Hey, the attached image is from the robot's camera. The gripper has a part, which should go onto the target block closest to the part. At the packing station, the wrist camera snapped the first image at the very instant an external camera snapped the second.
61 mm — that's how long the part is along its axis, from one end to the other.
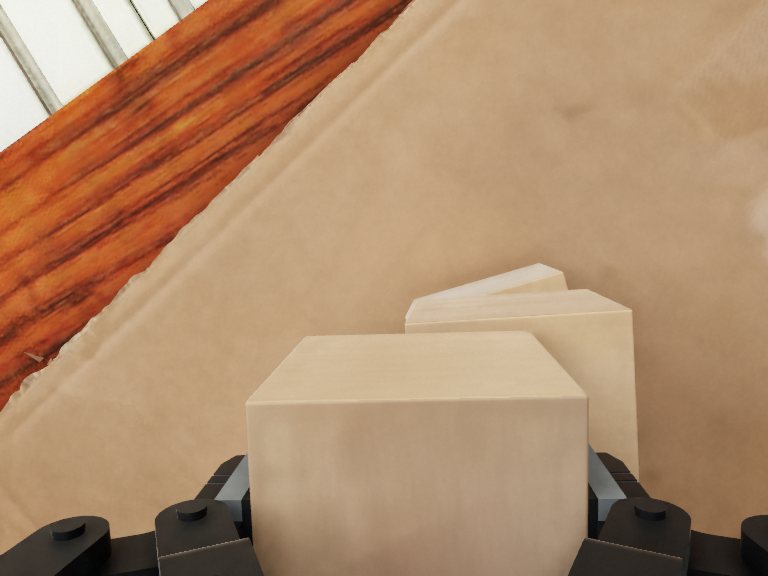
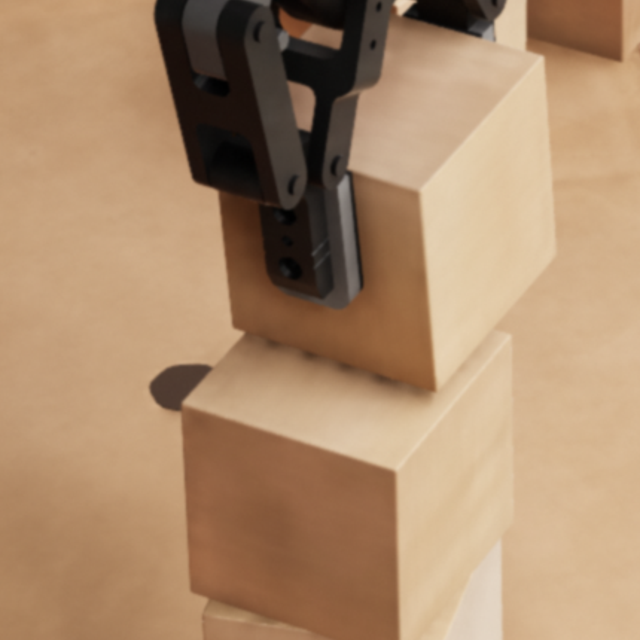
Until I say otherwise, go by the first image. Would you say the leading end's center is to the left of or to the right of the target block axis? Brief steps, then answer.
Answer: Leading end at [419, 438], target block at [522, 423]
Gap along the axis ≈ 3.8 mm
Pushed straight on, it lands at [419, 434]
Its miss has a component of 103.4 px to the left
Scale that way ≈ 3.69 px/mm
Offset = 103.4 / 3.69 = 28.0 mm
Answer: Left

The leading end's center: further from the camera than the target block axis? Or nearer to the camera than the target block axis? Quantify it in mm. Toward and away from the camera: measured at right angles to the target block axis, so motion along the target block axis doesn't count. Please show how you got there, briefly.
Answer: The first image: leading end at [419, 438], target block at [522, 423]
The second image: leading end at [395, 292], target block at [347, 368]
Let g be the gap along the axis, d the offset away from the first image's camera, and s the offset to the right in the first image
s ≈ -28.0 mm
In the first image it looks -4.4 mm out along the axis: 0.31 g + 0.92 d + 0.24 s = -4.4
In the second image it looks 18.2 mm out along the axis: 0.8 g + 0.29 d - 0.53 s = 18.2
Solving: g = 3.7 mm, d = 1.3 mm
Answer: Further, 1.3 mm

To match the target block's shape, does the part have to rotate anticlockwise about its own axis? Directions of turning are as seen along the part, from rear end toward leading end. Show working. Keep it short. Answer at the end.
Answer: Across its leading end, its midline runs from [309, 440] to [530, 436]
Matched to the target block, that would run from [309, 444] to [530, 432]
So it's rolled about 2° clockwise
Answer: Yes

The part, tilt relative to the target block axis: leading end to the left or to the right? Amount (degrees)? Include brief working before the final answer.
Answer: Leading end at [419, 438]
50 mm back along its center line: [418, 528]
If it were straight, that would be at [405, 521]
The difference has a component of 13.2 px to the right
At about 5.15 px/mm, that's 13.2 / 5.15 = 2.6 mm
Its rear end leans asin(2.6 / 50) = 3° that way, so its leading end points to the left
Answer: Left, 3°

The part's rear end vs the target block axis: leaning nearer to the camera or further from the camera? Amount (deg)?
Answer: Further, 2°
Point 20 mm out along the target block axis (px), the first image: [531, 448]
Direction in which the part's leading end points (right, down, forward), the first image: [0.05, -0.12, 0.99]
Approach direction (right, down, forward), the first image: [0.11, -0.09, 0.99]
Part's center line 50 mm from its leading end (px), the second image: [381, 127]
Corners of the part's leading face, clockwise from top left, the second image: [355, 195], [557, 255], [437, 394], [231, 329]
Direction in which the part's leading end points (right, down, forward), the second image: [0.08, 0.79, 0.61]
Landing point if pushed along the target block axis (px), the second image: [395, 304]
